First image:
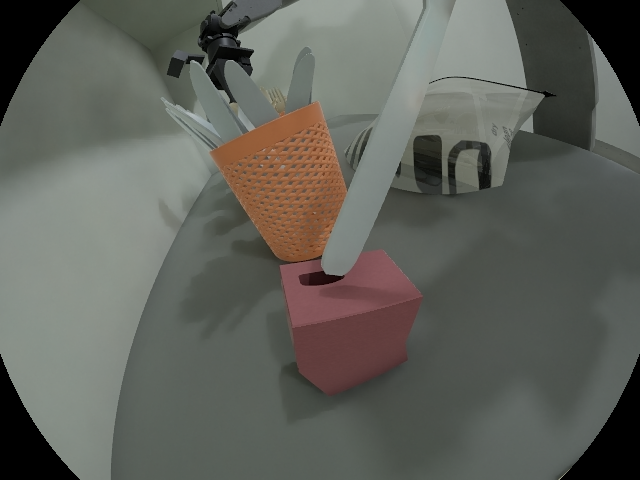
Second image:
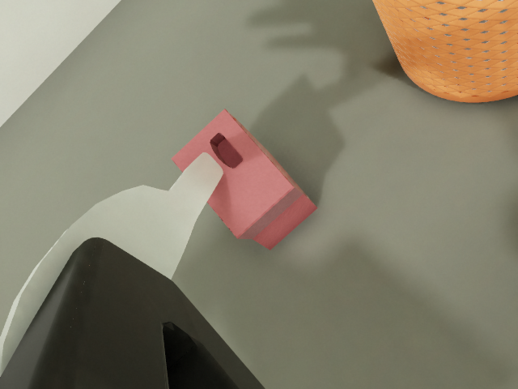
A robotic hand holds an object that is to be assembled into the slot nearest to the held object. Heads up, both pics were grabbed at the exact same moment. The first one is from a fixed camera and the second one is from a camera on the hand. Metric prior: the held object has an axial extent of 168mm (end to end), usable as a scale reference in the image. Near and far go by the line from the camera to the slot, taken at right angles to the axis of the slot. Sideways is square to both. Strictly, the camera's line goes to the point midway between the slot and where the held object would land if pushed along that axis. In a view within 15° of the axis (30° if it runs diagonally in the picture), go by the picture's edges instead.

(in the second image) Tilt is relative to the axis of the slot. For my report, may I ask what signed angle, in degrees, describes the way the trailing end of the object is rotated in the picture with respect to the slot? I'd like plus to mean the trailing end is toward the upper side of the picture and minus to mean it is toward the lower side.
-7°

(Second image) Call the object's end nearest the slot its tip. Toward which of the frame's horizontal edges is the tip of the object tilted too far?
Toward the top edge

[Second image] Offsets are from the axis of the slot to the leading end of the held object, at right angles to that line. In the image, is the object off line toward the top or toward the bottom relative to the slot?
Toward the bottom

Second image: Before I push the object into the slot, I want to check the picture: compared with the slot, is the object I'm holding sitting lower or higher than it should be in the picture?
lower

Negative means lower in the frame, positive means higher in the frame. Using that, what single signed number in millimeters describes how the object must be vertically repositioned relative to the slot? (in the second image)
+6.2 mm

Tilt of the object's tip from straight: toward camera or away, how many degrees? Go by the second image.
Away, 19°
